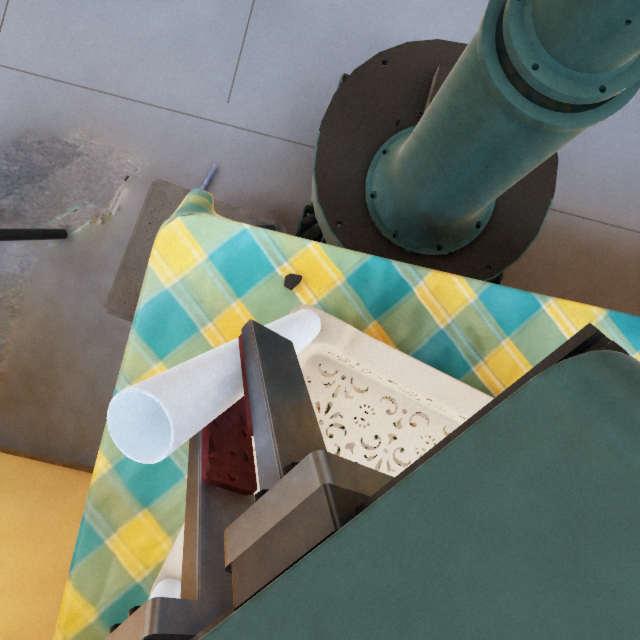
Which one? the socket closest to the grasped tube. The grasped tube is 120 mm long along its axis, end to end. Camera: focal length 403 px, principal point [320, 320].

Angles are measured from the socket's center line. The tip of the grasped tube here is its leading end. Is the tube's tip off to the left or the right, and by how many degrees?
The right, 18°
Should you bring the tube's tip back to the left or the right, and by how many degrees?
The left, 18°
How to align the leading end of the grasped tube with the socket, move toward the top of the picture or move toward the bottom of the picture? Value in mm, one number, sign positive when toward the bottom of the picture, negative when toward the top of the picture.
-0.2
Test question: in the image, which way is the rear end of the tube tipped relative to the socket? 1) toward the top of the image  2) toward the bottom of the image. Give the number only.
2
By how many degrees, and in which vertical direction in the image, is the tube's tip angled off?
11° up
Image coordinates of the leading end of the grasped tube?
[306, 324]
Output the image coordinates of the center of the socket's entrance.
[305, 324]
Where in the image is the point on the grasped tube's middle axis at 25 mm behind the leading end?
[289, 335]
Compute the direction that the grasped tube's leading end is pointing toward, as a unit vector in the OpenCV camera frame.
[0.28, -0.18, 0.94]
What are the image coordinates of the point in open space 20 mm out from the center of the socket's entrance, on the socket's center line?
[305, 324]
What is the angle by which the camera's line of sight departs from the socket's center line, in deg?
0
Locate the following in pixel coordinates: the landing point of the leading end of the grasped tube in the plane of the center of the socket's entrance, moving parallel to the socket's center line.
[306, 324]
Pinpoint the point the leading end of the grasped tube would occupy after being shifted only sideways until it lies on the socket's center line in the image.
[305, 324]
